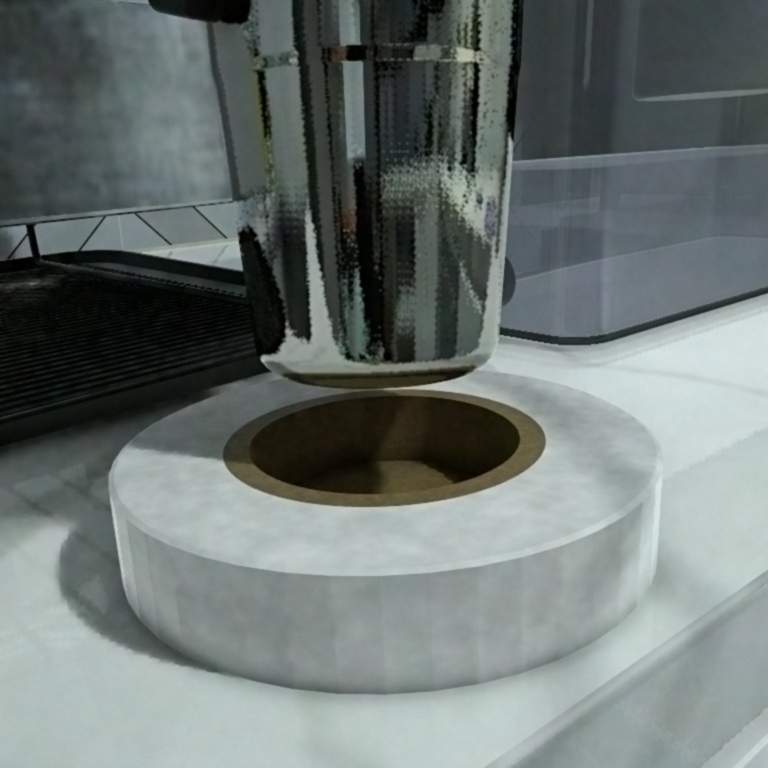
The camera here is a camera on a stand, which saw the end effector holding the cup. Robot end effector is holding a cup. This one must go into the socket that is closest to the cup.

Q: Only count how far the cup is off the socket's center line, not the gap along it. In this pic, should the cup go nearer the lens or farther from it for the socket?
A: Nearer

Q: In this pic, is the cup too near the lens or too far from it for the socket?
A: Too far

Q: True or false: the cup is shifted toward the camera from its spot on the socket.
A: False

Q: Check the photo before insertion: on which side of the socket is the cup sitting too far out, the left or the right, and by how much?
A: The left, 1 mm

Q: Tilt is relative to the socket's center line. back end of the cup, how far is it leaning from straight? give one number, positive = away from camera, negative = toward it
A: +4.5°

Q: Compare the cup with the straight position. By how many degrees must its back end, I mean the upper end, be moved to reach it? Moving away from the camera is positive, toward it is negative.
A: -4.5°
